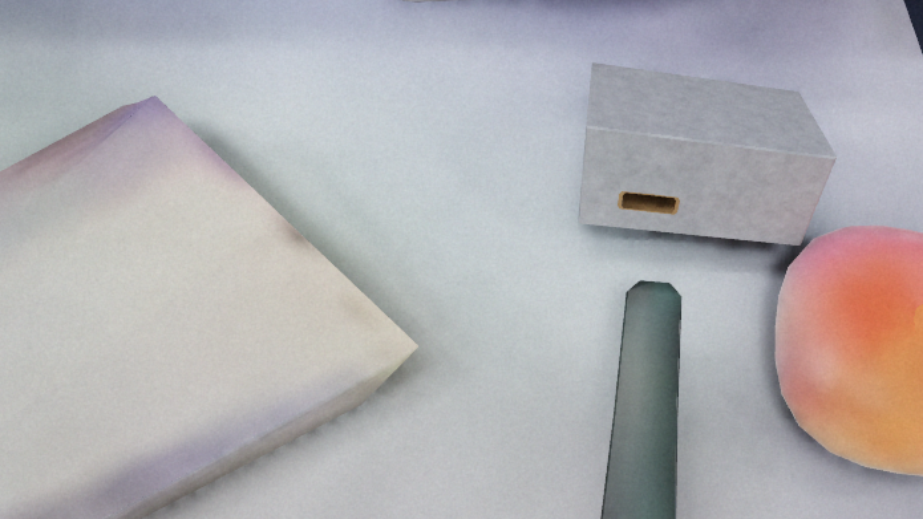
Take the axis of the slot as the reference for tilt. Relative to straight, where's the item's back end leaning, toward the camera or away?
It's leaning away from the camera.
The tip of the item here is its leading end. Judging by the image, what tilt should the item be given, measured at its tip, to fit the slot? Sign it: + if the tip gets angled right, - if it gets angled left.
-6.5°
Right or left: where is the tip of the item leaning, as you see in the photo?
right
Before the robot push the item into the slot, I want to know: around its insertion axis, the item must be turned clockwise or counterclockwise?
Clockwise
